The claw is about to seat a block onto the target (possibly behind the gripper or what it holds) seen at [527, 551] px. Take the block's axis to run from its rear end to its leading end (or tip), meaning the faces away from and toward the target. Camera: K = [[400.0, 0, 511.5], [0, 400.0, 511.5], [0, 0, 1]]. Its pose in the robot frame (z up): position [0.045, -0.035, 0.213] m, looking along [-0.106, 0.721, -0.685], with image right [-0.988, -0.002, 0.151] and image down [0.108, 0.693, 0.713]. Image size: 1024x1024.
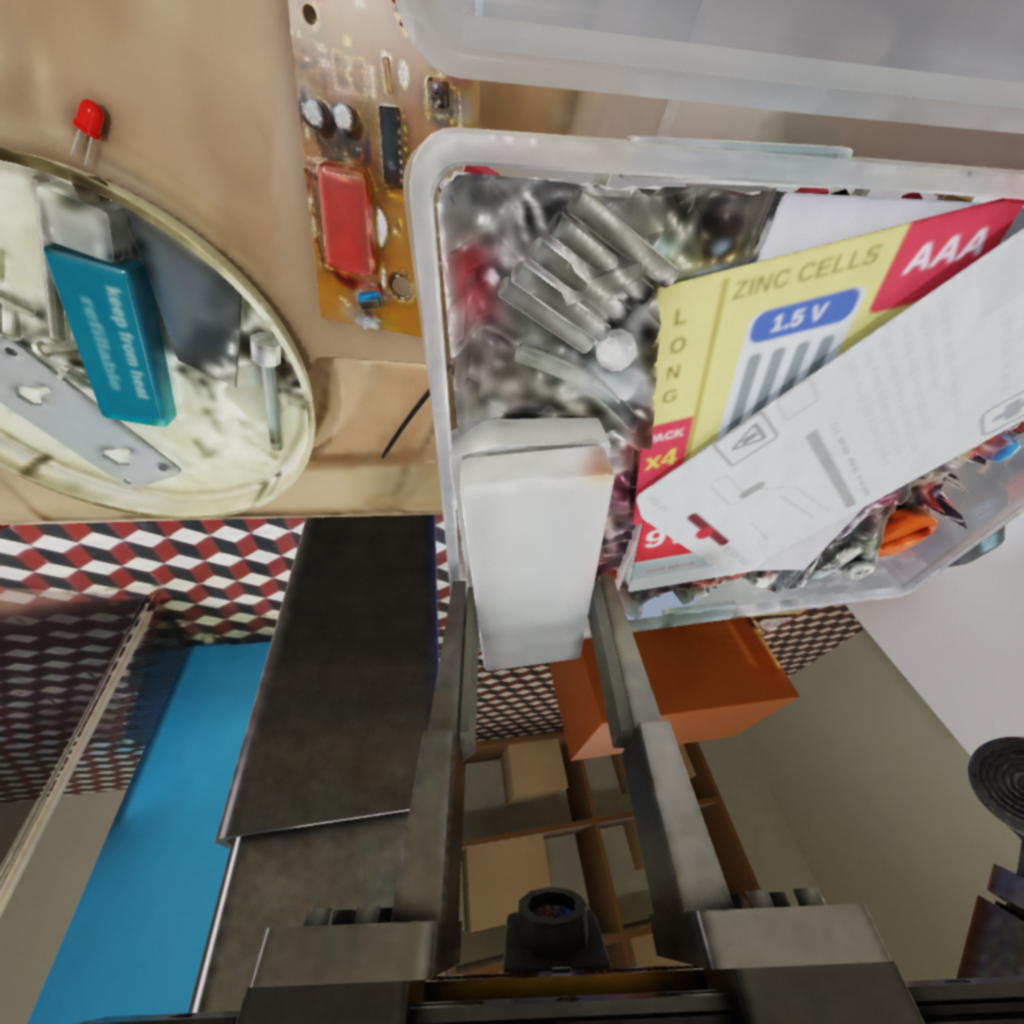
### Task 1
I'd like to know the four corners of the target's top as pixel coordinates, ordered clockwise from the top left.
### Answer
(446, 451), (615, 436), (575, 610), (471, 625)
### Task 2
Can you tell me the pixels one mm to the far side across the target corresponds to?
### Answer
1.9
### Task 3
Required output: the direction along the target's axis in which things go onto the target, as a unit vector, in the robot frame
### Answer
[0.00, 0.00, -1.00]
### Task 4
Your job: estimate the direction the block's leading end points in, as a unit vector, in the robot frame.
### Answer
[-0.02, 0.07, -1.00]
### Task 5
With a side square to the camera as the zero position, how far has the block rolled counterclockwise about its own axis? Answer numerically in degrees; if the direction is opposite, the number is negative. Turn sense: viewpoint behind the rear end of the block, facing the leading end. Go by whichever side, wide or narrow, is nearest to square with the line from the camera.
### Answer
-8.7
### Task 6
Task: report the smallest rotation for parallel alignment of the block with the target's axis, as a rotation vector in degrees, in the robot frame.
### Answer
[-4, -1, 0]
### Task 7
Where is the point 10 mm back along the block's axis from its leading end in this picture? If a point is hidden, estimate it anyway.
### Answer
(537, 593)
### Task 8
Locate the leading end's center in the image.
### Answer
(531, 566)
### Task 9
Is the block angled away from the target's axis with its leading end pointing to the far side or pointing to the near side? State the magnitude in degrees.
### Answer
4.4 deg to the far side
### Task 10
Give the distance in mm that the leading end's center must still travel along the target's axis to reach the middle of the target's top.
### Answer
6.2 mm
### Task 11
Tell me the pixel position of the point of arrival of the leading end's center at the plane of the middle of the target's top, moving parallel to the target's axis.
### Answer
(527, 551)
